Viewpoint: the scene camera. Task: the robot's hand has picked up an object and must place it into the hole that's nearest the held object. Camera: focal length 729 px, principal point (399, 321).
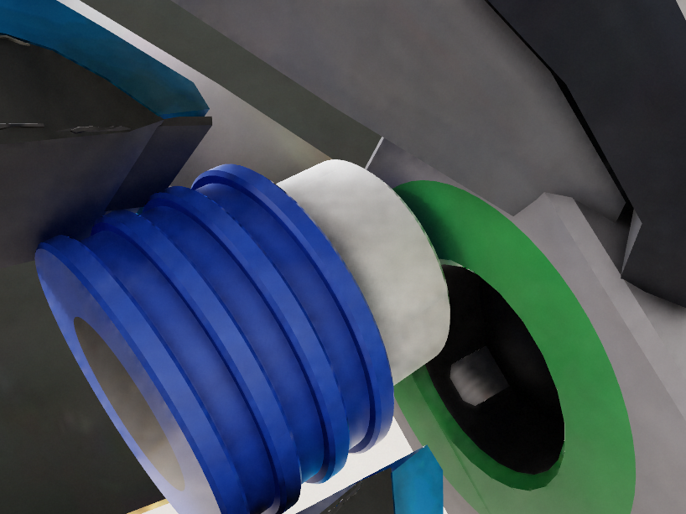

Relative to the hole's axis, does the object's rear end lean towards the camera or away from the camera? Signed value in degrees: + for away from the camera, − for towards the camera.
-3

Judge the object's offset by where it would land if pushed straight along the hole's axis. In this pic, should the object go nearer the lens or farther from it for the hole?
Nearer

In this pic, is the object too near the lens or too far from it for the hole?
Too far

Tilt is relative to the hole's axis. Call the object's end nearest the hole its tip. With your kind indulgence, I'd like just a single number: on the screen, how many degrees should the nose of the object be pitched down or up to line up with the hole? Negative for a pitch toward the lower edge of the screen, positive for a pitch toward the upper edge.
-6°

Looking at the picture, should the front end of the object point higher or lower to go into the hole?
lower
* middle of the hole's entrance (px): (472, 374)
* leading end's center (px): (375, 263)
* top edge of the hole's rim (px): (418, 266)
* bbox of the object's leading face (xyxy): [307, 156, 455, 359]
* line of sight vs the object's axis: 60 degrees
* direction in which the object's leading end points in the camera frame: [0.74, -0.47, 0.48]
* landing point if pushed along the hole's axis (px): (401, 251)
